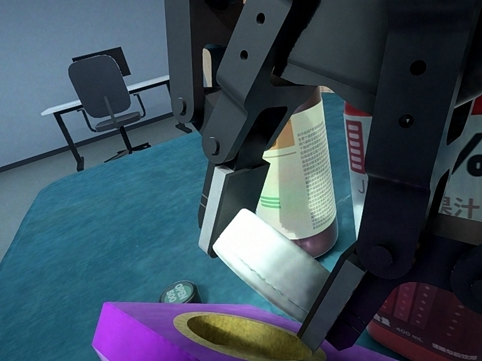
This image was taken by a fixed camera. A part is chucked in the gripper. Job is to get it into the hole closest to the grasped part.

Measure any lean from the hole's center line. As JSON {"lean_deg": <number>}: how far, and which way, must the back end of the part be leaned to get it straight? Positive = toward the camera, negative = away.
{"lean_deg": -2}

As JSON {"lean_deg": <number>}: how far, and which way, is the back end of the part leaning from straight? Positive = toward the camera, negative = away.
{"lean_deg": 2}
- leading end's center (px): [258, 282]
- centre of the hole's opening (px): [248, 334]
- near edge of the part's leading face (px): [255, 291]
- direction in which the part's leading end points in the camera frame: [-0.61, 0.78, -0.10]
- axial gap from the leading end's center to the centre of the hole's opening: 16.7 mm
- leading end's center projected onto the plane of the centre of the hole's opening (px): [248, 334]
